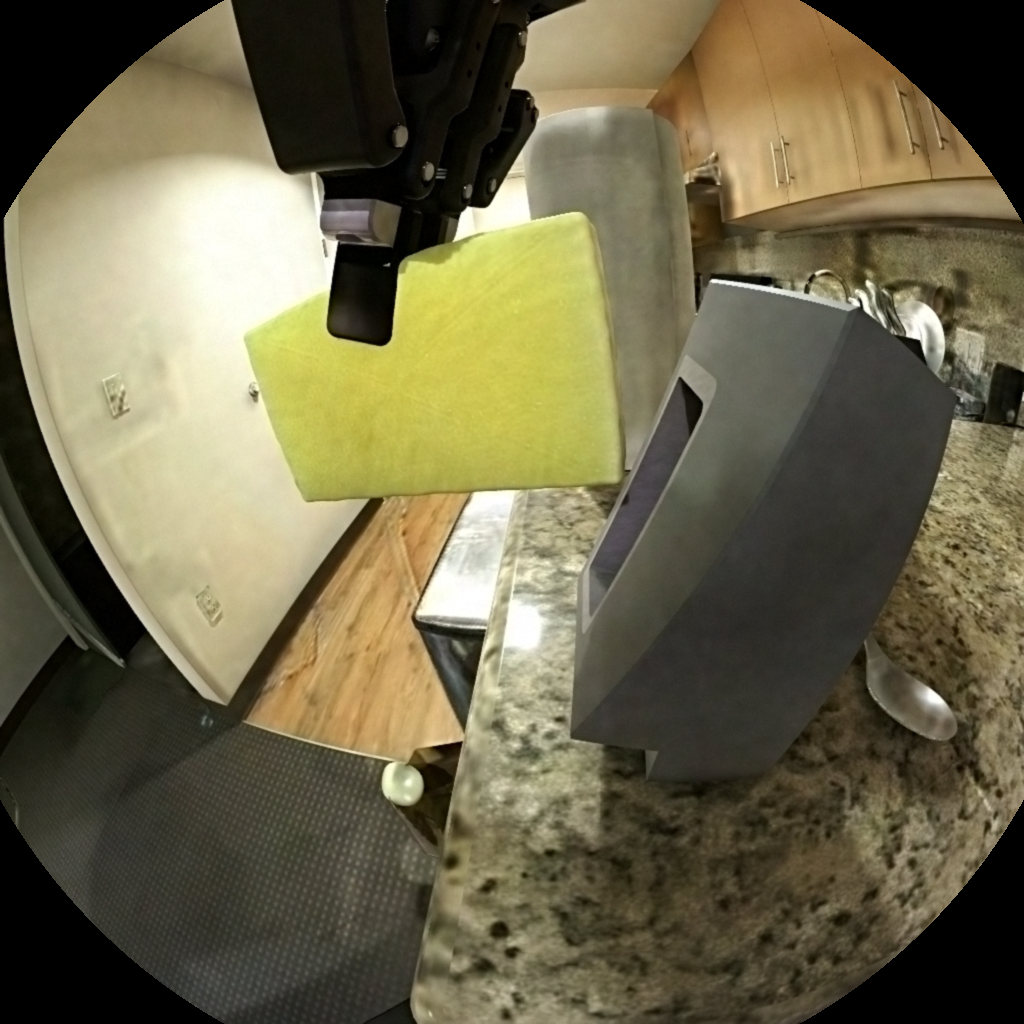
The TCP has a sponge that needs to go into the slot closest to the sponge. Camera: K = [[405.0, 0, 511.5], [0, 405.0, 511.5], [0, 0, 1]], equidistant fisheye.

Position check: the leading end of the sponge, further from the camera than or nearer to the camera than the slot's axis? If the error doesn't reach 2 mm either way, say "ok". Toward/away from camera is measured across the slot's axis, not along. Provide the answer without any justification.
Nearer
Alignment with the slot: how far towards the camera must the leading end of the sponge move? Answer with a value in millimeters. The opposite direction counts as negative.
-3
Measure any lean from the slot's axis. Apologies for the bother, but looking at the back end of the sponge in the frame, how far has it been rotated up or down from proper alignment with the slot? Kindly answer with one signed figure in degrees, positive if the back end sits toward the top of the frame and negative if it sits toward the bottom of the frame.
-23°
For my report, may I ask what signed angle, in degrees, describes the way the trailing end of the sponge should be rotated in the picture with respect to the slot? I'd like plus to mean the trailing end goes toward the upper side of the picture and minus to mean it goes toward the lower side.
+23°
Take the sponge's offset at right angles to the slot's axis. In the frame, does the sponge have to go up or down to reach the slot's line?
It has to go down in the frame.
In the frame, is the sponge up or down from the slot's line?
It's up from the line in the frame.
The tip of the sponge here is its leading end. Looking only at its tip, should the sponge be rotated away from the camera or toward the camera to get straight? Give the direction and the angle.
Away from the camera, 16°
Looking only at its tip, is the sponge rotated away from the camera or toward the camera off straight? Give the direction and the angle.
Toward the camera, 16°
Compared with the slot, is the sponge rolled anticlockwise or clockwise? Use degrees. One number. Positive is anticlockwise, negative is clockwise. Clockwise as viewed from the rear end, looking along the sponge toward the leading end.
0
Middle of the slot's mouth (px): [635, 505]
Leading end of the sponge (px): [615, 348]
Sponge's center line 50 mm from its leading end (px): [437, 373]
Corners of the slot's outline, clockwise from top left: [679, 375], [705, 405], [589, 620], [589, 567]
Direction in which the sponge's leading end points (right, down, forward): [0.95, -0.03, -0.32]
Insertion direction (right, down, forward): [0.96, 0.29, 0.03]
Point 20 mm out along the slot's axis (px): [567, 484]
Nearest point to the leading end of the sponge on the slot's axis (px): [569, 484]
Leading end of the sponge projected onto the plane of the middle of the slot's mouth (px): [684, 374]
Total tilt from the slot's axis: 28°
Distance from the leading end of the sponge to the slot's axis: 38 mm
